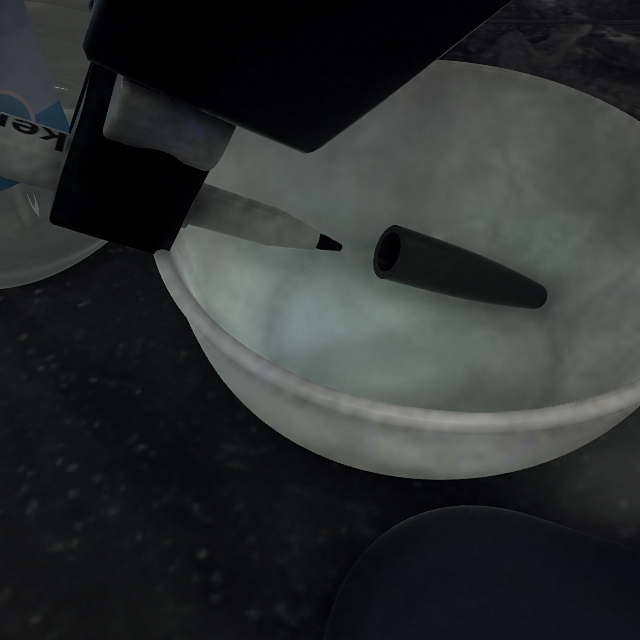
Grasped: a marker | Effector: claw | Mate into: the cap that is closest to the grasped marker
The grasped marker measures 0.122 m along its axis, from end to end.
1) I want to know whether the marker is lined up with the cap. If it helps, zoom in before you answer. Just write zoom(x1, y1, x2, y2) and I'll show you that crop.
zoom(220, 110, 440, 330)
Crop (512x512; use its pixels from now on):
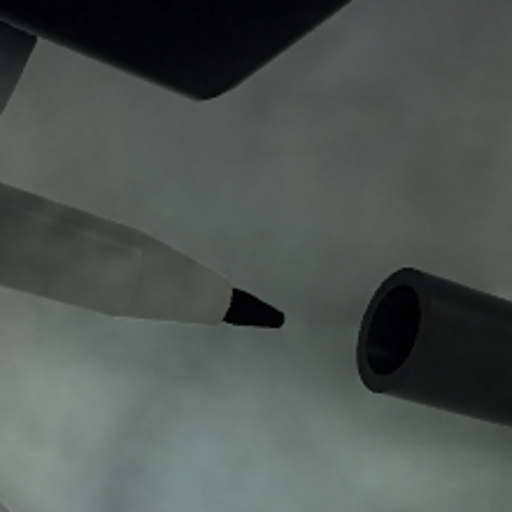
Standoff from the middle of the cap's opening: 12 mm
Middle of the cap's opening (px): [392, 330]
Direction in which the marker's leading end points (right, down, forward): [0.88, 0.21, 0.43]
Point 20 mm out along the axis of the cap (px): [216, 276]
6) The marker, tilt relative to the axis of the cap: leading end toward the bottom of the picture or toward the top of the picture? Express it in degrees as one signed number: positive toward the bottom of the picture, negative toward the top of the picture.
0
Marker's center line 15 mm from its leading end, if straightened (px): [143, 280]
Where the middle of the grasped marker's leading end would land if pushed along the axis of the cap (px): [388, 352]
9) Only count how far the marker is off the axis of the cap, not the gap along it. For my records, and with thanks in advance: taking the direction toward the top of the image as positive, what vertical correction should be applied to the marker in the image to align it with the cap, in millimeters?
+2 mm
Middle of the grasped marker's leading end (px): [285, 321]
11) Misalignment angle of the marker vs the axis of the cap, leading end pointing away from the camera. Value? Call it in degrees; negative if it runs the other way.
-1
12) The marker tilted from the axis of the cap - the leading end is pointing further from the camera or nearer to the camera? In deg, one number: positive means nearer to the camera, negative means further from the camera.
+1
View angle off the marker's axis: 64°
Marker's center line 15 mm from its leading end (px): [143, 278]
